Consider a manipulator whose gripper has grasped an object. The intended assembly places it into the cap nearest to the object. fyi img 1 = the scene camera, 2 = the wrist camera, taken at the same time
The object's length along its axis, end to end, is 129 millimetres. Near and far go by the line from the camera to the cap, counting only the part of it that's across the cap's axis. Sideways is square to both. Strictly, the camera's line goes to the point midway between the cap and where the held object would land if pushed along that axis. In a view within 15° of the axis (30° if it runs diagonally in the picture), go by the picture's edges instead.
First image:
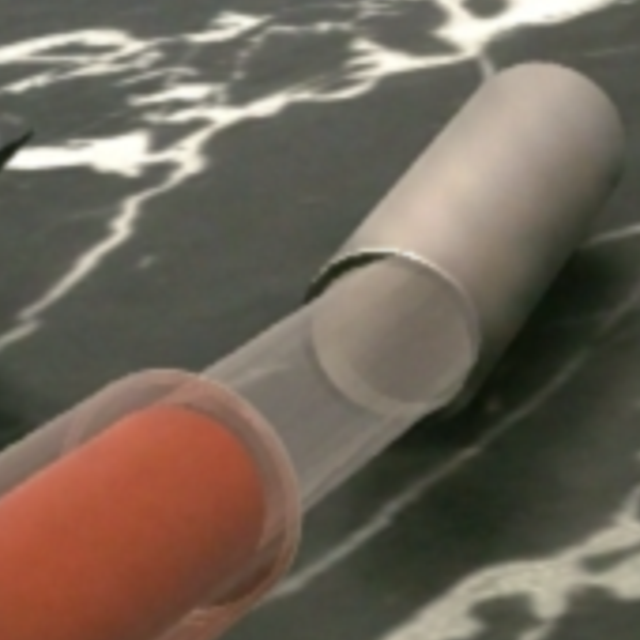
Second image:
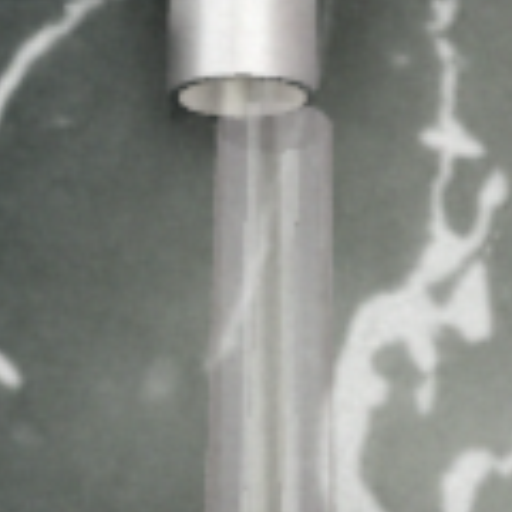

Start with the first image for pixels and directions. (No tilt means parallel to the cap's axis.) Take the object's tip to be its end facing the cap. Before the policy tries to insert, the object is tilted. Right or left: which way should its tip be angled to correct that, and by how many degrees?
Left, 7 degrees
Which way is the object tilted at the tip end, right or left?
Right
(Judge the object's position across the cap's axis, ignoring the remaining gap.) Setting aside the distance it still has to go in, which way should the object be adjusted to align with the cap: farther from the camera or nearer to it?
Farther
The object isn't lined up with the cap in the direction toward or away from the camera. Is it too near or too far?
Too near
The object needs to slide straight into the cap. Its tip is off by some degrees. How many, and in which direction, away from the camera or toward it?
7 degrees, away from the camera.
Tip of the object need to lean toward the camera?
Yes
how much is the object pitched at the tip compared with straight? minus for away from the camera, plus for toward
-7°
